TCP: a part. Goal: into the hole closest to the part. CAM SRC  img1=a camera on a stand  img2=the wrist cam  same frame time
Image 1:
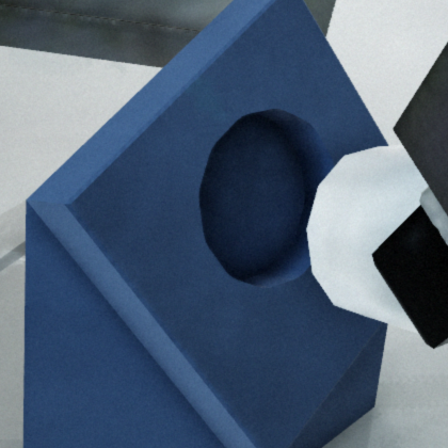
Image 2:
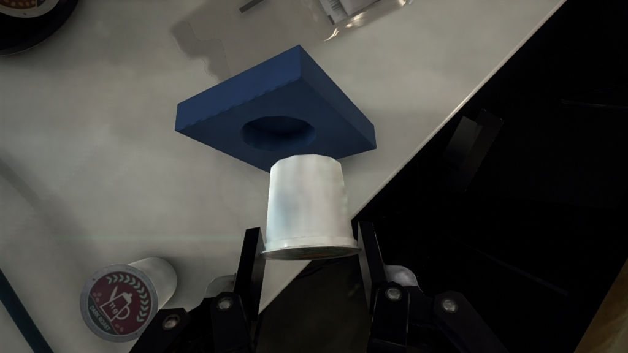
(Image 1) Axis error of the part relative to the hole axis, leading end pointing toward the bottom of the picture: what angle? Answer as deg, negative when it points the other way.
0
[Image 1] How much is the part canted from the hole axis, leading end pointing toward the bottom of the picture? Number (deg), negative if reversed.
0
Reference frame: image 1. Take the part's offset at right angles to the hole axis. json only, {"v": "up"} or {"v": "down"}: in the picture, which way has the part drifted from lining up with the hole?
{"v": "down"}
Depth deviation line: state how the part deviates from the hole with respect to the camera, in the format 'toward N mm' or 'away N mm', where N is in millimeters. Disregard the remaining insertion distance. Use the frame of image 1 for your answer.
away 16 mm
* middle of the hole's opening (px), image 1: (271, 198)
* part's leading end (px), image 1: (366, 231)
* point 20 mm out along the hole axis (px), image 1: (332, 203)
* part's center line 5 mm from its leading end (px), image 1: (382, 232)
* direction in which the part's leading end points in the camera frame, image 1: [-0.69, -0.03, 0.72]
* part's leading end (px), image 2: (306, 167)
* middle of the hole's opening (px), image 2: (278, 135)
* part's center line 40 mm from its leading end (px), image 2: (309, 243)
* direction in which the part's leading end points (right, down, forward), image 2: [-0.05, -0.94, 0.35]
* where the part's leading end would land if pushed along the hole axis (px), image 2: (305, 142)
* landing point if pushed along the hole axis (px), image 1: (321, 226)
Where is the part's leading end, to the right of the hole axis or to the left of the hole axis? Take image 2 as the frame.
right
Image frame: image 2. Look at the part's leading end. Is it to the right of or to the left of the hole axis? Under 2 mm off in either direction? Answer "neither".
right
